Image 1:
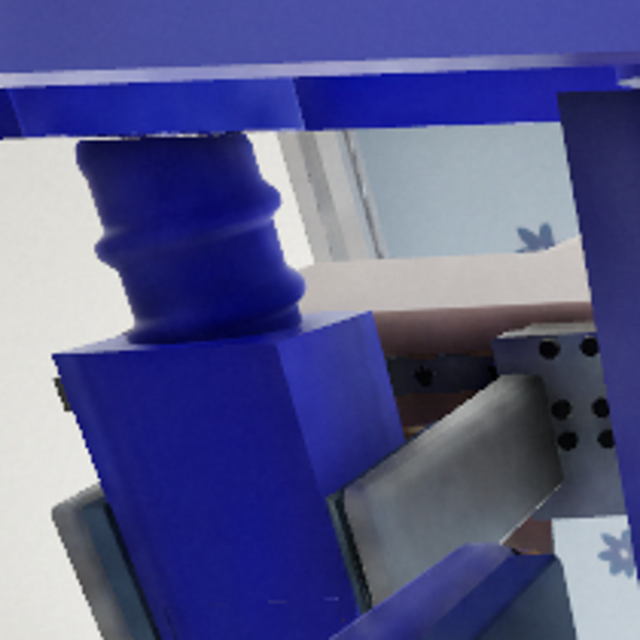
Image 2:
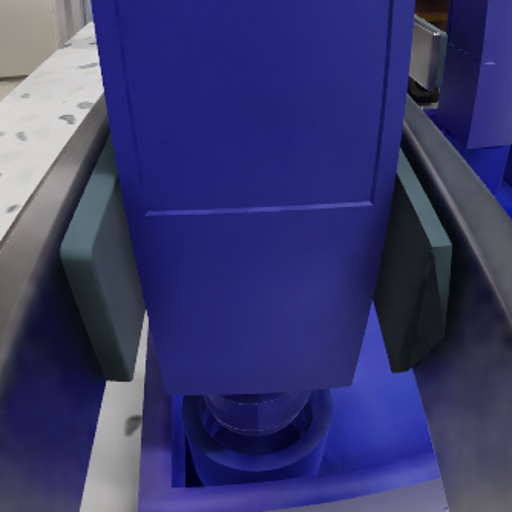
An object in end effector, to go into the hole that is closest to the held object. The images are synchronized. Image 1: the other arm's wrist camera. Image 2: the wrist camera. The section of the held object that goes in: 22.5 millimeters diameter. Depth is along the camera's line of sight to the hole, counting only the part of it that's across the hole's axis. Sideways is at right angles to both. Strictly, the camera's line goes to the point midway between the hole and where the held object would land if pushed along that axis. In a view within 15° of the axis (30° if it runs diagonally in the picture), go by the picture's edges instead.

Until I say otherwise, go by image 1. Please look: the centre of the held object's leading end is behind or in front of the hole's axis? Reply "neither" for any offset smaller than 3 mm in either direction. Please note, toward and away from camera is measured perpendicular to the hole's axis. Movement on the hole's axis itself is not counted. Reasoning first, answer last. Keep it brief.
Image 1: leading end at [163, 137], hole at [171, 133]
Image 2: leading end at [255, 397], hole at [257, 404]
Let g be the gap along the axis, d the offset away from image 1's camera, and s the offset to the right in image 1
s ≈ -1.1 mm
In image 1 it looks 0.4 mm out along the axis: 1.0 g + 0.01 d = 0.4
In image 2 it looks 1.7 mm out along the axis: 0.51 g - 0.76 d - 0.41 s = 1.7
Solving: g = 0.4 mm, d = -1.4 mm
=> neither

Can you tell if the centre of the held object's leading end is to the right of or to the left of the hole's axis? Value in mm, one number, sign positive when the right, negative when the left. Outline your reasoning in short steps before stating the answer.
Leading end at [163, 137], hole at [171, 133]
Gap along the axis ≈ 0.5 mm
Pushed straight in, it lands at [161, 133]
Its miss has a component of 9.8 px to the left
Scale that way ≈ 8.64 px/mm
Offset = 9.8 / 8.64 = 1.1 mm
=> -1.1
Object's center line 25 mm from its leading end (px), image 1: [222, 326]
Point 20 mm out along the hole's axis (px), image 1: [217, 286]
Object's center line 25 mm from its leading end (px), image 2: [255, 326]
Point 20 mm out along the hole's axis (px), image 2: [256, 351]
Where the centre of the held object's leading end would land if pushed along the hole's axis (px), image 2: [255, 398]
